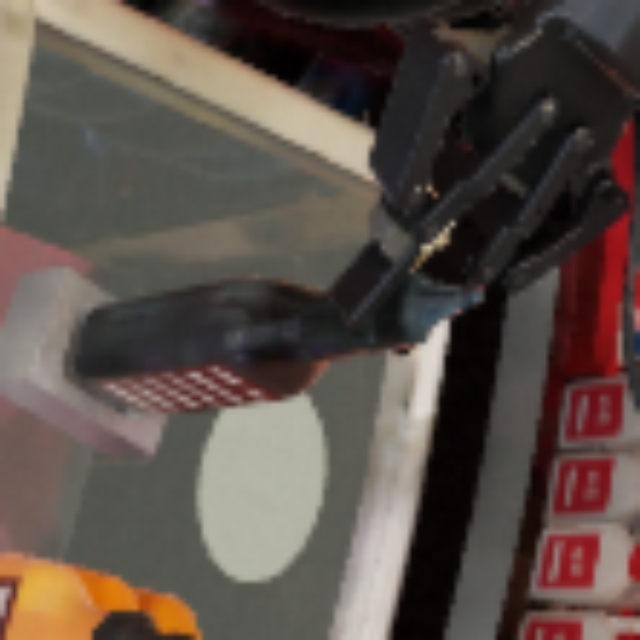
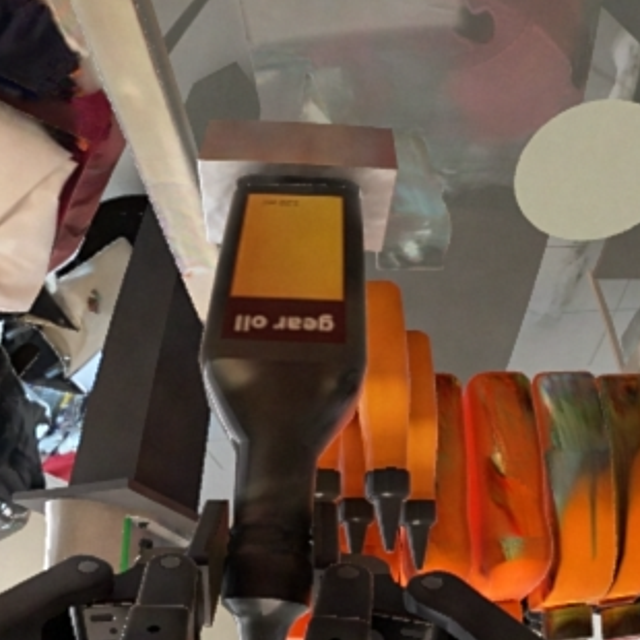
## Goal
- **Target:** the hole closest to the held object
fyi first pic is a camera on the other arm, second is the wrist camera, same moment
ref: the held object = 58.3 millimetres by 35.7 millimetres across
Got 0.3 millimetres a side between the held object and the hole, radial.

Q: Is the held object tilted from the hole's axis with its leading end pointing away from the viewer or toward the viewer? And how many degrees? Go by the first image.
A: 1 degree toward

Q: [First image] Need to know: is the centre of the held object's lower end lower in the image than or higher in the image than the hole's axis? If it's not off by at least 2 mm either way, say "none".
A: none

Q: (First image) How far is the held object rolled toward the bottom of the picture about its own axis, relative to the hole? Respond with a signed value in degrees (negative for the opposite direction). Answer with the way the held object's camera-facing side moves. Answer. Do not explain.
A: 2

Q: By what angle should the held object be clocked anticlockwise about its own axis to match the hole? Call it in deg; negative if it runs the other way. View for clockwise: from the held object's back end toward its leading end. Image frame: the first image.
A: -2

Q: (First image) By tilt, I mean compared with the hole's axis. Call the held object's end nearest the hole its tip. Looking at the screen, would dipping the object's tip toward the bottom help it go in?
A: No
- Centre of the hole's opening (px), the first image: [113, 362]
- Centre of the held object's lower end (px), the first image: [118, 361]
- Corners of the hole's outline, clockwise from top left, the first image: [83, 296], [166, 350], [141, 427], [56, 375]
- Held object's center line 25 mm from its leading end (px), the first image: [156, 356]
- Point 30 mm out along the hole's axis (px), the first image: [158, 358]
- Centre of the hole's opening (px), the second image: [296, 206]
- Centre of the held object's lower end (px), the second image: [296, 211]
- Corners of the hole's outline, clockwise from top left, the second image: [230, 173], [364, 180], [356, 238], [235, 232]
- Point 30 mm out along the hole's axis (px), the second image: [293, 252]
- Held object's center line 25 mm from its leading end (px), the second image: [293, 248]
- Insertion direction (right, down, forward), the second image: [0.05, -0.84, 0.53]
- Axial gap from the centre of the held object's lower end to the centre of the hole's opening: 4 mm
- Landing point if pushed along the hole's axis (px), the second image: [297, 206]
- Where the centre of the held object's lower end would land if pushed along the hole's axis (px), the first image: [113, 362]
